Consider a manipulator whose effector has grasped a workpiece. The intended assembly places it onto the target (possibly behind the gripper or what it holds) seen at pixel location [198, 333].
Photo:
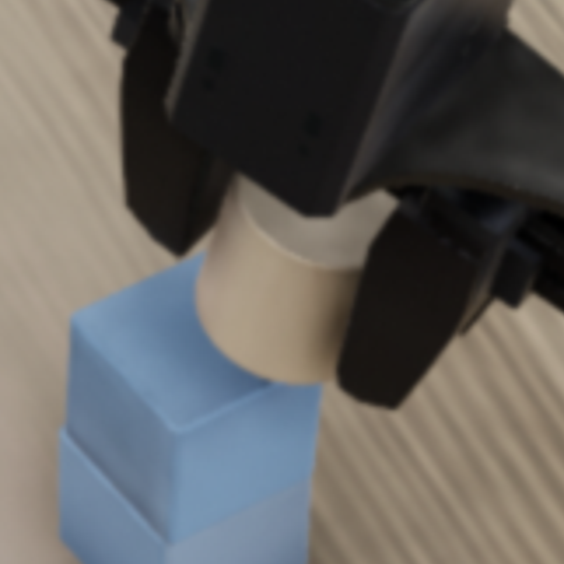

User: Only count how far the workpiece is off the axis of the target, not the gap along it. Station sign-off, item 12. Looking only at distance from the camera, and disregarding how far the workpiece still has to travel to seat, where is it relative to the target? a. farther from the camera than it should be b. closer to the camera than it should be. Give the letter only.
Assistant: b
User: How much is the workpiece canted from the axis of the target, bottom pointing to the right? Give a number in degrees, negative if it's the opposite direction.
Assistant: -10
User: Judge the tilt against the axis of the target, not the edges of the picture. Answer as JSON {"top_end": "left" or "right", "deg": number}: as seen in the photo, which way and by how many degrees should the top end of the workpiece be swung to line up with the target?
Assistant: {"top_end": "left", "deg": 10}
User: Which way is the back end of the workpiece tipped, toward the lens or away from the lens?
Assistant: Toward the lens
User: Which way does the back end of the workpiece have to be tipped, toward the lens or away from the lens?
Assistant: Away from the lens
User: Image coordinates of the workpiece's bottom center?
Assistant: (287, 310)
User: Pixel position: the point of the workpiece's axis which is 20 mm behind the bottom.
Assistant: (317, 229)
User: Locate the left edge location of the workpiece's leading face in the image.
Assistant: (193, 293)
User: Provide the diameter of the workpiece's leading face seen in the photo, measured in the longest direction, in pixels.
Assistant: 190 px
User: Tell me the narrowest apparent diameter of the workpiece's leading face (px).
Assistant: 145 px
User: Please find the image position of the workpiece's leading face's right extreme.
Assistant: (379, 327)
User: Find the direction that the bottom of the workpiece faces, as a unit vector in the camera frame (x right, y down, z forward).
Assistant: [-0.25, 0.59, 0.77]
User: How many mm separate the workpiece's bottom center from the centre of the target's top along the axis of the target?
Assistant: 11.7 mm
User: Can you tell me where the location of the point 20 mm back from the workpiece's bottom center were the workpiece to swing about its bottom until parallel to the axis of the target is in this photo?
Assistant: (294, 216)
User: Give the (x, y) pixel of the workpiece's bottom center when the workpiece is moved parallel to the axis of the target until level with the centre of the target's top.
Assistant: (282, 363)
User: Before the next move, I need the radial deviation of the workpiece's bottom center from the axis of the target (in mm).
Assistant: 14.1 mm
